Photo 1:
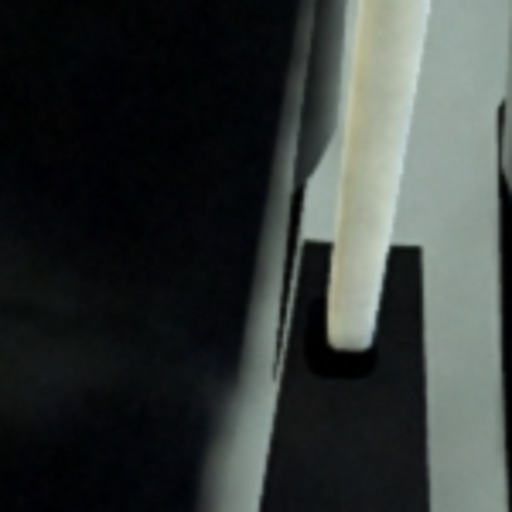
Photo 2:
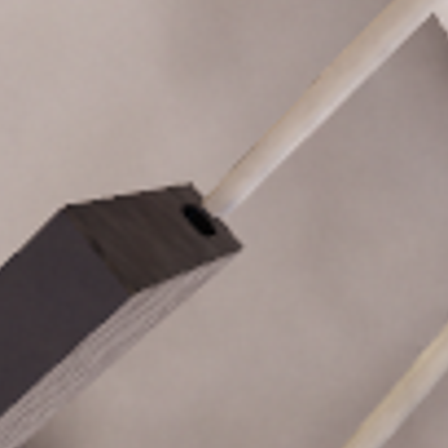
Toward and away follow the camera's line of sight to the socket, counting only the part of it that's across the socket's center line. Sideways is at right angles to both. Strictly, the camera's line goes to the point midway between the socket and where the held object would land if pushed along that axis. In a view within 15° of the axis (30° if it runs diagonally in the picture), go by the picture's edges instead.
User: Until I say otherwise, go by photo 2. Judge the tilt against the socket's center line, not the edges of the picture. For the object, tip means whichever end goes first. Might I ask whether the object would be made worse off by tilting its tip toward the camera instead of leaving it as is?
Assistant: No
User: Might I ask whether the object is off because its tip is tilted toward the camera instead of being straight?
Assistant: No
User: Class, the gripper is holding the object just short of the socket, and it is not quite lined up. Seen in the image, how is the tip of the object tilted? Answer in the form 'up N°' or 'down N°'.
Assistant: down 4°
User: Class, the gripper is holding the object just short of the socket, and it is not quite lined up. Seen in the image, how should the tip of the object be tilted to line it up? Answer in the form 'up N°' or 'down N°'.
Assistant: up 4°
